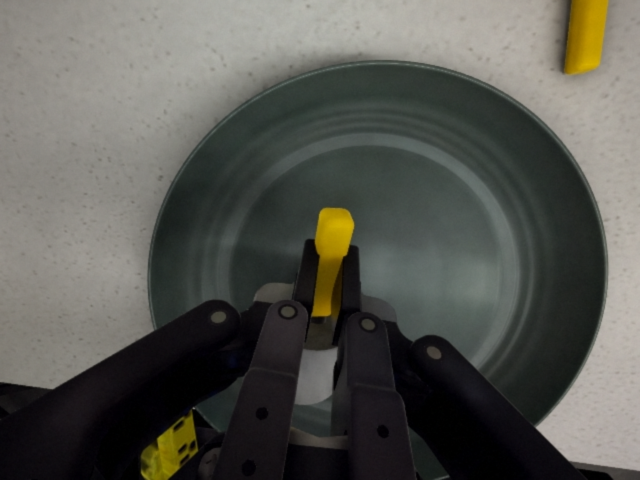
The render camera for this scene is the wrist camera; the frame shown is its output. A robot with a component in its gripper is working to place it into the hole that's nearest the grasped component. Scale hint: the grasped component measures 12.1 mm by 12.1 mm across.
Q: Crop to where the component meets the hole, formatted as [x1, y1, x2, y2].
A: [230, 230, 390, 390]
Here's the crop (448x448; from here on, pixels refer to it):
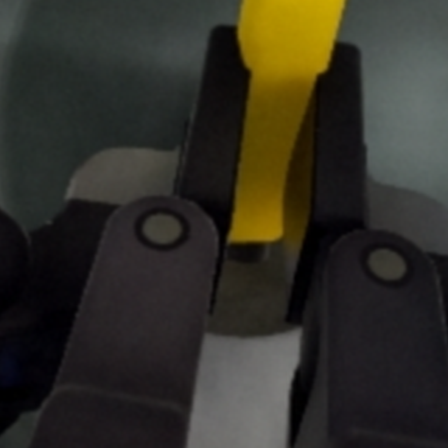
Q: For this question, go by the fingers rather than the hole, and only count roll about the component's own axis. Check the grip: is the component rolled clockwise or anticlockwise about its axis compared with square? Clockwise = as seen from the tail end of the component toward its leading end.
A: Anticlockwise
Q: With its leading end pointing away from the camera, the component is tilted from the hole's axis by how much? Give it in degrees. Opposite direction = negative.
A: 4
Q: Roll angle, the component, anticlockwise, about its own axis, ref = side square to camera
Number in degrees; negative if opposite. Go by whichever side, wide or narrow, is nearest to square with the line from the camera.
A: 18
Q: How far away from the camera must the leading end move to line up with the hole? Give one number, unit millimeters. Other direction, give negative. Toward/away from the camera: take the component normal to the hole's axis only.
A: 4.8
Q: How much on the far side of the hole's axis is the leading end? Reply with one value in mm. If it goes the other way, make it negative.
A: -4.8
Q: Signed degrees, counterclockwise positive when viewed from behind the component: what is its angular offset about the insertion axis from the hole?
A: +14
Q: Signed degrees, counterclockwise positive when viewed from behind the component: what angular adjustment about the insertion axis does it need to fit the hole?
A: -14
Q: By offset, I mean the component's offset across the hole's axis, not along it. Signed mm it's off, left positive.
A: -2.0 mm
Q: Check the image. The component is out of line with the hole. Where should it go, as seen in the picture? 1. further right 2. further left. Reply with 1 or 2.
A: 2
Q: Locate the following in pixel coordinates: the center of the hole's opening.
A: [231, 230]
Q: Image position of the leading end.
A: [245, 220]
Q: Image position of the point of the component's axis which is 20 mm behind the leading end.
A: [263, 134]
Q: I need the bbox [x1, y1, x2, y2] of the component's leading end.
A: [208, 194, 283, 248]
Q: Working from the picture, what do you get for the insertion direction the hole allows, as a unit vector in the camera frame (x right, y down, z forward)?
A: [-0.15, 0.84, 0.52]
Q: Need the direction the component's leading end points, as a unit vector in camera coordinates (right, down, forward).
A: [-0.15, 0.80, 0.58]
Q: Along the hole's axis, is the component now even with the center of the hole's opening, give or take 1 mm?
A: No
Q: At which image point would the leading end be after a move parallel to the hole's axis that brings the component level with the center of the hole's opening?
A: [239, 252]
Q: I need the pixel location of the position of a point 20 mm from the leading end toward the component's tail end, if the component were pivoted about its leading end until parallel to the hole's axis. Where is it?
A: [264, 128]
